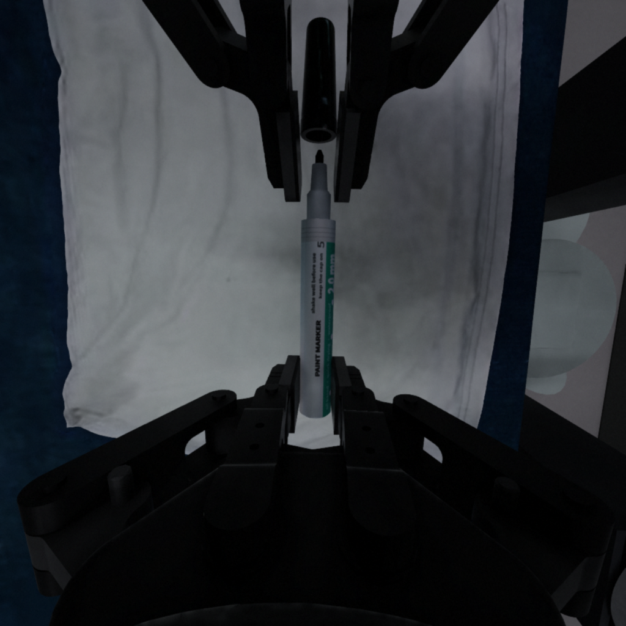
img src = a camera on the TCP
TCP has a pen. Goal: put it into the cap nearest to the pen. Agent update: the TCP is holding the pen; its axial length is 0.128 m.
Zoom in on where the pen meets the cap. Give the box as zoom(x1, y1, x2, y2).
zoom(260, 120, 360, 220)
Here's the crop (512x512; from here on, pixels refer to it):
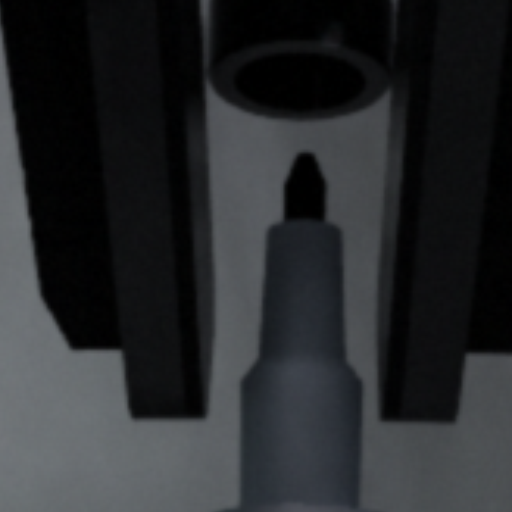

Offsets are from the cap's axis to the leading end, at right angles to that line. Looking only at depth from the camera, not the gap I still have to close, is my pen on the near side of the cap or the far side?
It's on the far side.
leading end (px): (305, 154)
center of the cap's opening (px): (299, 82)
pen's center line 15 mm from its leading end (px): (302, 330)
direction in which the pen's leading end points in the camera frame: [0.02, -0.99, -0.15]

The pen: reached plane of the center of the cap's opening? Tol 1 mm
no
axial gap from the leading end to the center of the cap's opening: 5.3 mm
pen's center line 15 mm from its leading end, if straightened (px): (302, 330)
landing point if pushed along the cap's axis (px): (307, 91)
